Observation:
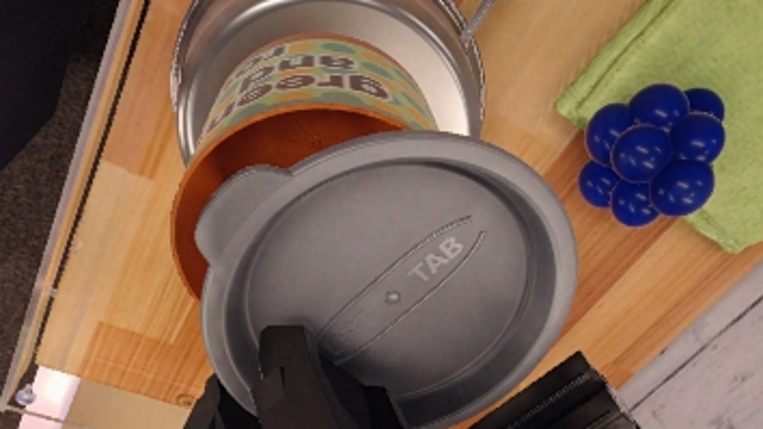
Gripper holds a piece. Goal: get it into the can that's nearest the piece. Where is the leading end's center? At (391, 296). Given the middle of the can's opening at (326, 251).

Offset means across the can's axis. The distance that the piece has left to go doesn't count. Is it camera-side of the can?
Yes.
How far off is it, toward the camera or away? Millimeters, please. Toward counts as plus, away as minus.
+3.2 mm
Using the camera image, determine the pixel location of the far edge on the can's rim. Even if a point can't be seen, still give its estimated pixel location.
(337, 356)
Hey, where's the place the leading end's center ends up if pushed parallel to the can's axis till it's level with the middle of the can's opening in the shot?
(382, 234)
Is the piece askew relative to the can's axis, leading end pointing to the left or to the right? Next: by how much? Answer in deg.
7 degrees left
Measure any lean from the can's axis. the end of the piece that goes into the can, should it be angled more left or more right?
right
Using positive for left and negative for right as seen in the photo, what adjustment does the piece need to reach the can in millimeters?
+12.1 mm
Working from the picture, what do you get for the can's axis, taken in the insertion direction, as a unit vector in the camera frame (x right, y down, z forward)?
[-0.09, -0.62, 0.78]
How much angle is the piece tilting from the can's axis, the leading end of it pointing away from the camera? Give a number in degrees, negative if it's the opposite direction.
1
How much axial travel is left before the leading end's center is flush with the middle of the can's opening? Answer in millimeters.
21.4 mm
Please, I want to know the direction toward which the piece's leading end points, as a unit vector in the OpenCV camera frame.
[-0.22, -0.59, 0.78]
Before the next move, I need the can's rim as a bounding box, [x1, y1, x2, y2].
[175, 109, 468, 356]
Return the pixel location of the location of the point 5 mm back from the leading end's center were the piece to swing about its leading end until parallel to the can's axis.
(394, 314)
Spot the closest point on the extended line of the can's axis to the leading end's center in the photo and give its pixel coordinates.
(326, 315)
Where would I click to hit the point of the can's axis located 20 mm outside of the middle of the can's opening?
(326, 310)
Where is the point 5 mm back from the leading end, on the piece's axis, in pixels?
(398, 313)
